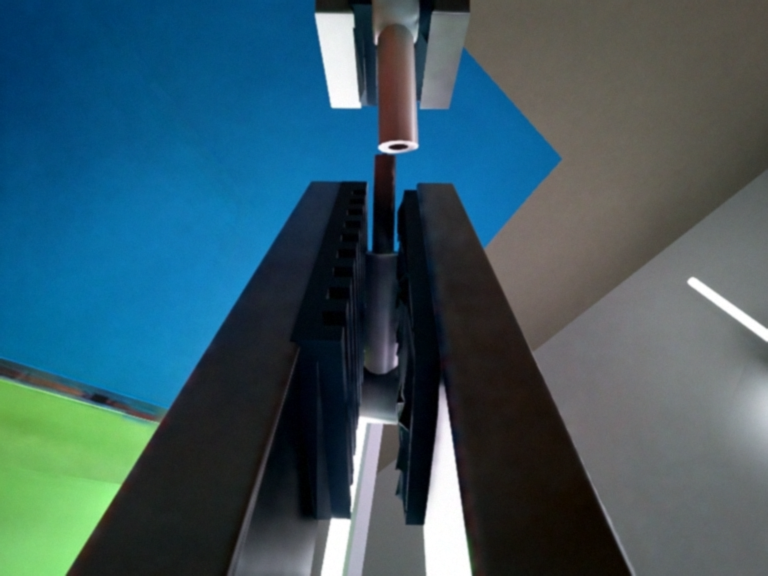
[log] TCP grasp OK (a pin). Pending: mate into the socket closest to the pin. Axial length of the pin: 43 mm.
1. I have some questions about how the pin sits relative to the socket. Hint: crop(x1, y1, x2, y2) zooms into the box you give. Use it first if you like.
crop(230, 70, 560, 400)
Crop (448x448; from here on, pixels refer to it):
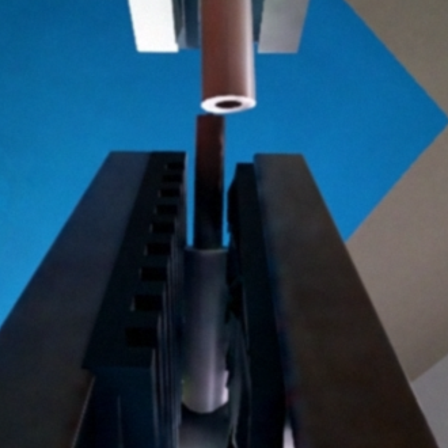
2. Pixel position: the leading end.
(210, 112)
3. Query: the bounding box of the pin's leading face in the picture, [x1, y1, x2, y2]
[195, 111, 225, 114]
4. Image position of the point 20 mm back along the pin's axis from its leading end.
(206, 292)
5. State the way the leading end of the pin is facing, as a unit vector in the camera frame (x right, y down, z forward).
[0.02, -0.98, -0.21]
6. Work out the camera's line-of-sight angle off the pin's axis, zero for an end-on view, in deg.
85
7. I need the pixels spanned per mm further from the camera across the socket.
2.9
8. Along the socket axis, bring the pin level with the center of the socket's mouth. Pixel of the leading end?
(211, 84)
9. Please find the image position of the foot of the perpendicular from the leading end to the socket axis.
(228, 130)
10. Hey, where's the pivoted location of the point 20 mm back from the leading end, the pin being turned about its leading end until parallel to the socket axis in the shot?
(207, 296)
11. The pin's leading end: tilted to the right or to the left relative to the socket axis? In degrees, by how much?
0 degrees
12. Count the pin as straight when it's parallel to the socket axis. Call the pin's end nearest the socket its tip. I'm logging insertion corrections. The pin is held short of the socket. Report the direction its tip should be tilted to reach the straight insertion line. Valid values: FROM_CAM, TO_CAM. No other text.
FROM_CAM
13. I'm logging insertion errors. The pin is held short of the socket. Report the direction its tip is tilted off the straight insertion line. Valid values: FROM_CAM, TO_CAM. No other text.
TO_CAM
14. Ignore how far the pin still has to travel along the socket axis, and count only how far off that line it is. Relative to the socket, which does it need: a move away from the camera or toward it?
away
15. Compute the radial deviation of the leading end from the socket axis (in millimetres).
6.4
